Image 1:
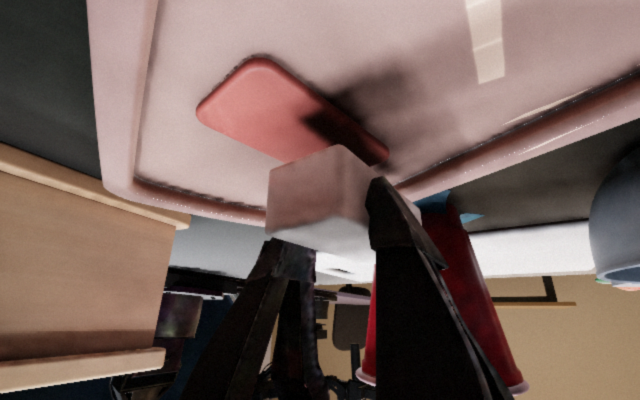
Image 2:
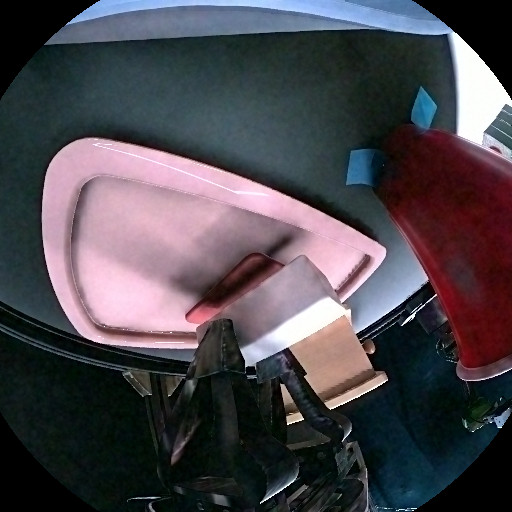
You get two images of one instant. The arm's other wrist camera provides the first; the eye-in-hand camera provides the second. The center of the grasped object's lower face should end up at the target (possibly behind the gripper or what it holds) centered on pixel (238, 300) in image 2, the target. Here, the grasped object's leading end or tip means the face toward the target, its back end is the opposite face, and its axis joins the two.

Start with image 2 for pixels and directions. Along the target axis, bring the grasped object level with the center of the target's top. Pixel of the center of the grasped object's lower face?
[249, 277]

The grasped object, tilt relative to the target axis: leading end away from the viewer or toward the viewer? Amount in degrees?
Away, 1 deg

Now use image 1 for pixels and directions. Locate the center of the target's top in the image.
[302, 141]

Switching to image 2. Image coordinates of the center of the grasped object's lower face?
[258, 302]

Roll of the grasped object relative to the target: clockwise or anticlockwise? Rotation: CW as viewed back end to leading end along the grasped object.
Clockwise

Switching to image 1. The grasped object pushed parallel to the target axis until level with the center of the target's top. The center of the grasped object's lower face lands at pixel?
[354, 153]

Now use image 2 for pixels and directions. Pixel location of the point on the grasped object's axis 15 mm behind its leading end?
[267, 327]

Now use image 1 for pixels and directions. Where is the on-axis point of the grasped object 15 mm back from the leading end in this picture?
[356, 223]

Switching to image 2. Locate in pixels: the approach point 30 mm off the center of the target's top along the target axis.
[250, 342]

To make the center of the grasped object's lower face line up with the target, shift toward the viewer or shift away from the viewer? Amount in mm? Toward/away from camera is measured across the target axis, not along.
Away, 21 mm

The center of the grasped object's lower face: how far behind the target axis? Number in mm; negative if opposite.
-21

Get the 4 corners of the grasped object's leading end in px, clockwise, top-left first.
[194, 325], [300, 250], [324, 274], [230, 334]

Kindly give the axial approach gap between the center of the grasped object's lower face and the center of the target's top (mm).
17 mm

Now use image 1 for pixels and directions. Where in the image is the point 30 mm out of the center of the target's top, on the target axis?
[299, 209]

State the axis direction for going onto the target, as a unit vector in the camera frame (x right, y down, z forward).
[0.02, -0.93, 0.36]

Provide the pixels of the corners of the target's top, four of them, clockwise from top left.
[186, 119], [256, 56], [396, 159], [326, 184]

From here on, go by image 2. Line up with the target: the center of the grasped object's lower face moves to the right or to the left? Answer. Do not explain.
Left

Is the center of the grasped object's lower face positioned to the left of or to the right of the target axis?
Right

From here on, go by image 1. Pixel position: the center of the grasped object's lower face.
[355, 189]

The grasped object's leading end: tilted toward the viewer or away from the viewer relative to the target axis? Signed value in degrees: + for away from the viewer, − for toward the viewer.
1
